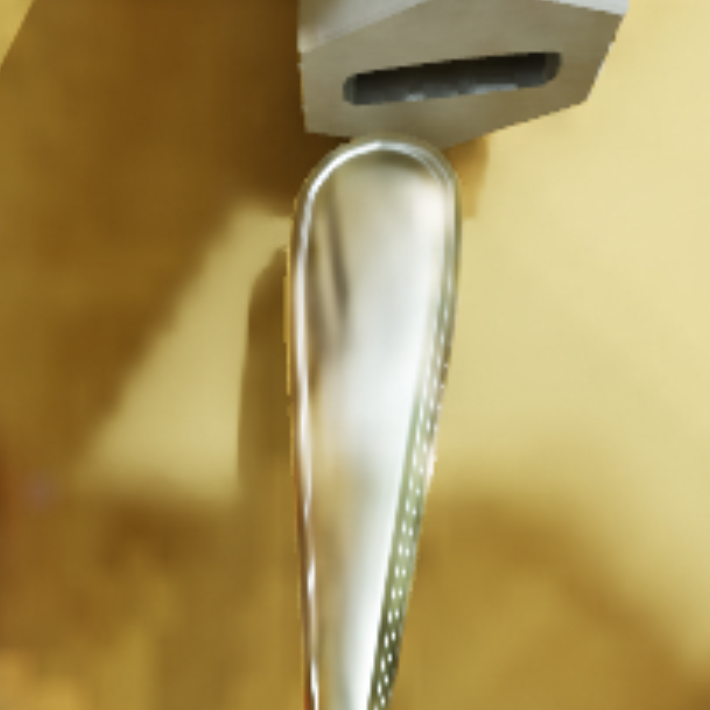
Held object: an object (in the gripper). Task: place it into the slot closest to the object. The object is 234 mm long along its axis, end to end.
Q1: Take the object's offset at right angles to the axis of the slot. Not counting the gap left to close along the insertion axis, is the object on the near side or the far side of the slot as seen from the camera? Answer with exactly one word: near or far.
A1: far
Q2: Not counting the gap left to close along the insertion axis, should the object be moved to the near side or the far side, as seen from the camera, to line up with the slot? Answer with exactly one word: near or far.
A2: near
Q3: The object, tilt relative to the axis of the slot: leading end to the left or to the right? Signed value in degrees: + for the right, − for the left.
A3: +1
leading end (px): x=380, y=140
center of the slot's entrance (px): x=449, y=79
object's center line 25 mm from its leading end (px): x=368, y=346
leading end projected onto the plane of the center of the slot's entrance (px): x=381, y=113
